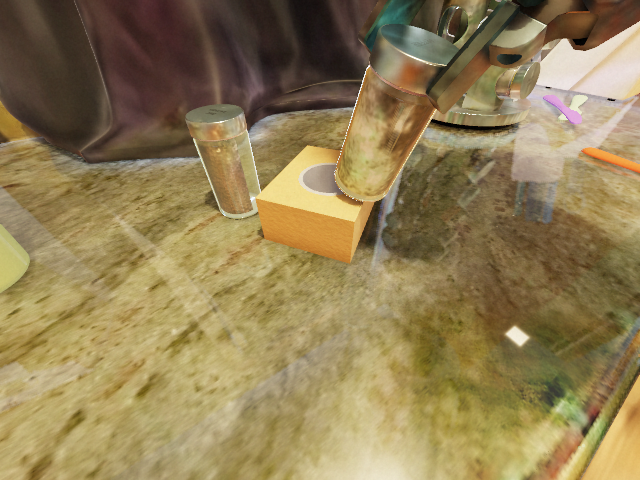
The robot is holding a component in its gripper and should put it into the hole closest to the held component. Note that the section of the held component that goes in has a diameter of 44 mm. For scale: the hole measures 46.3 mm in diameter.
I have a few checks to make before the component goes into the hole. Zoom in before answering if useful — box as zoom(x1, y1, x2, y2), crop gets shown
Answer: zoom(260, 0, 520, 260)
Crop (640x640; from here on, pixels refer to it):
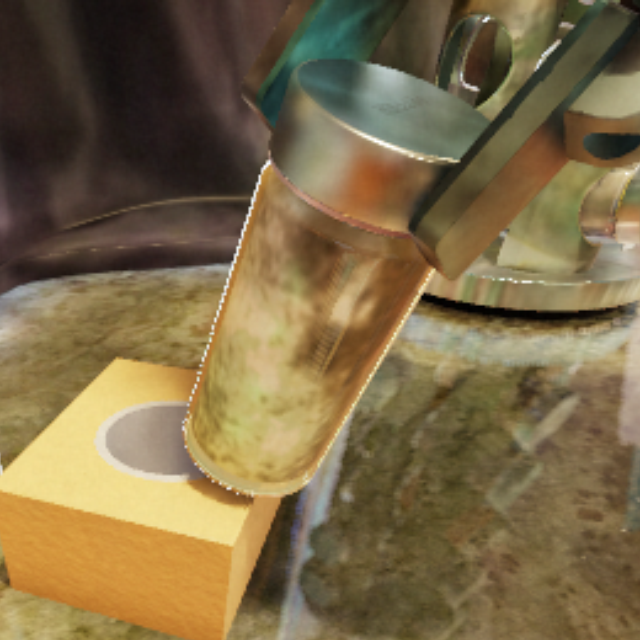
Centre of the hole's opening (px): (171, 437)
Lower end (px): (248, 448)
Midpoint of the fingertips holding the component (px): (336, 195)
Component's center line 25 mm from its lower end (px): (276, 385)
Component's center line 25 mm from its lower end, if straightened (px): (257, 373)
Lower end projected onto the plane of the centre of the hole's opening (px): (246, 466)
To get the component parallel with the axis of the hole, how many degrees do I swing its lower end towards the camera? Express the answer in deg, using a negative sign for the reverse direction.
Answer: +11
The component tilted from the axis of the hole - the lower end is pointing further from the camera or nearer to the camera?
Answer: Further
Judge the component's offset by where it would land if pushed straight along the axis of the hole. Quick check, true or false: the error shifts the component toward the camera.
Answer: True
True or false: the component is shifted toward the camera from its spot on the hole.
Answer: True
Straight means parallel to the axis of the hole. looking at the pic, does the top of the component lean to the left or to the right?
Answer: right
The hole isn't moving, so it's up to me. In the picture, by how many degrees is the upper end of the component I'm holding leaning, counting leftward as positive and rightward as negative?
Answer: -13°
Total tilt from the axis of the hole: 17 deg
